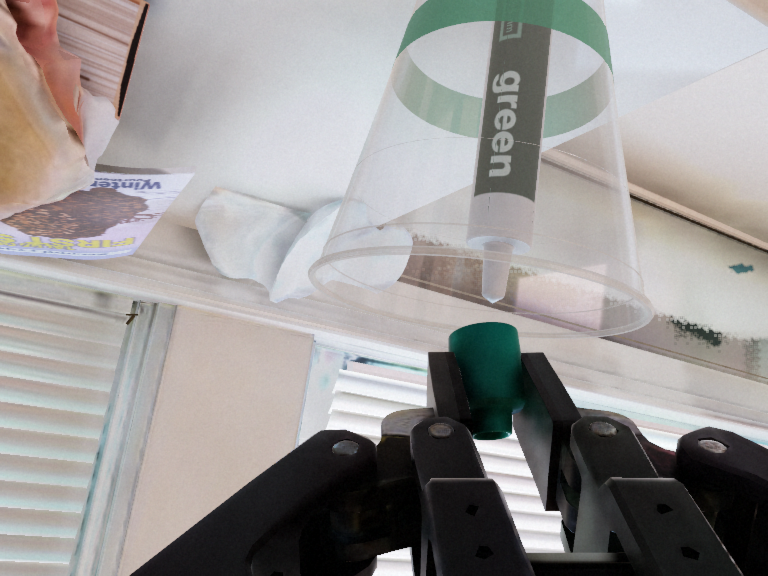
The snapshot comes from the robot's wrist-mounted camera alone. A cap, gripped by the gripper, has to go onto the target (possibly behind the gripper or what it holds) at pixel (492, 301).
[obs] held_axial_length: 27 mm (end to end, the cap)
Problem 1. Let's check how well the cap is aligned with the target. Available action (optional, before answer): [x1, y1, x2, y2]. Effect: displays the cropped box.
[360, 250, 540, 430]
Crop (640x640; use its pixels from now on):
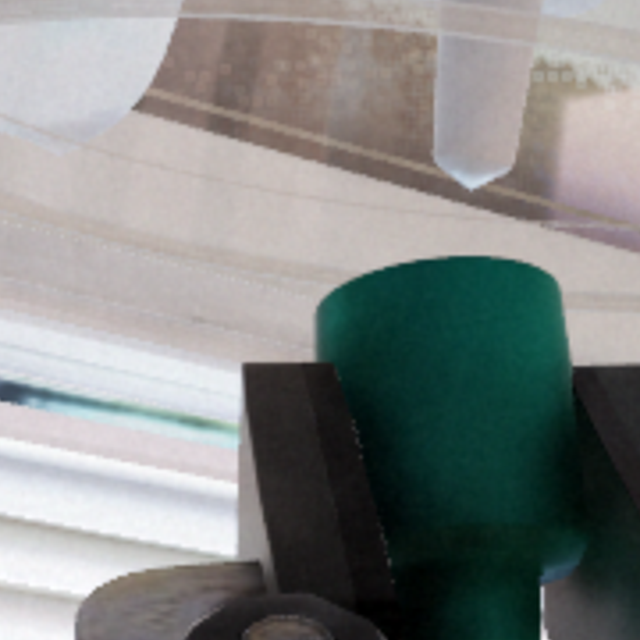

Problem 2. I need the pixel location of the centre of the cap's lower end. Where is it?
(435, 297)

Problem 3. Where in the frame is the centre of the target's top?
(470, 182)

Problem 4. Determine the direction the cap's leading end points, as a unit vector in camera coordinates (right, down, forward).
[-0.01, -0.89, 0.45]

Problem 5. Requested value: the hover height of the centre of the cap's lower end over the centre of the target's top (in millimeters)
9.0

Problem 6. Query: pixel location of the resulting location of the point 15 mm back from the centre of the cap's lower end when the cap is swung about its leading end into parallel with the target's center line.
(412, 498)

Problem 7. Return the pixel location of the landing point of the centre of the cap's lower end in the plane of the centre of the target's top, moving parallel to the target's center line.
(448, 180)

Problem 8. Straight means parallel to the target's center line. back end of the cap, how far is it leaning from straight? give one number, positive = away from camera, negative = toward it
-13°

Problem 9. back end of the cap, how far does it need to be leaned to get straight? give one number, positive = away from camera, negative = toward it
+13°

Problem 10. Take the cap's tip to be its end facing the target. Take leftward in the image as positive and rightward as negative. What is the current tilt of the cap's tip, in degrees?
10°

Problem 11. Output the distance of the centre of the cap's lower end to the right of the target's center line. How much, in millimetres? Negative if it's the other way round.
-1.6

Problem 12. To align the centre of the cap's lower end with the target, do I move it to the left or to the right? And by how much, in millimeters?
1.6 mm right
